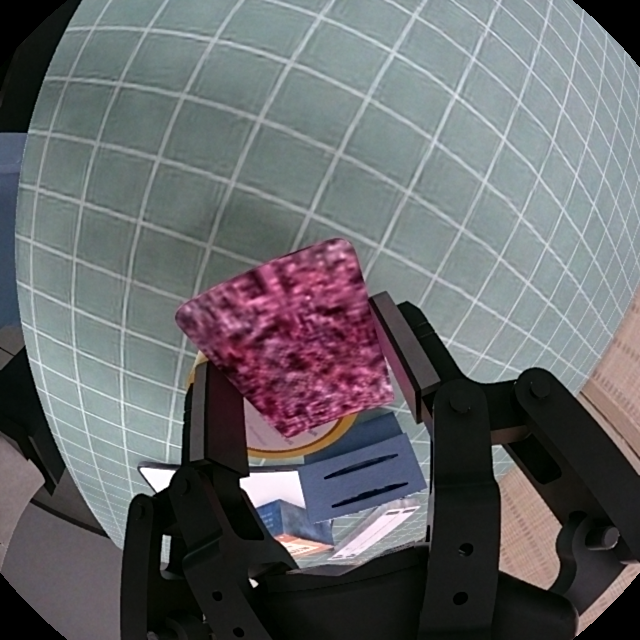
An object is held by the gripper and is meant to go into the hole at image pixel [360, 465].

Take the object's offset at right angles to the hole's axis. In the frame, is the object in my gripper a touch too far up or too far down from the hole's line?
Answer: up

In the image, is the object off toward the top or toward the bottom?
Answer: Top

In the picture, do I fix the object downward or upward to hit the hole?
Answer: Fix it downward in the picture.

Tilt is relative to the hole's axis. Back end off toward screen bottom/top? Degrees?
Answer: Toward screen top, 8.6°

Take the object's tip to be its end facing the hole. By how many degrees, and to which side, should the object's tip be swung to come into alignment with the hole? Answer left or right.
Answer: 4.4 degrees, left
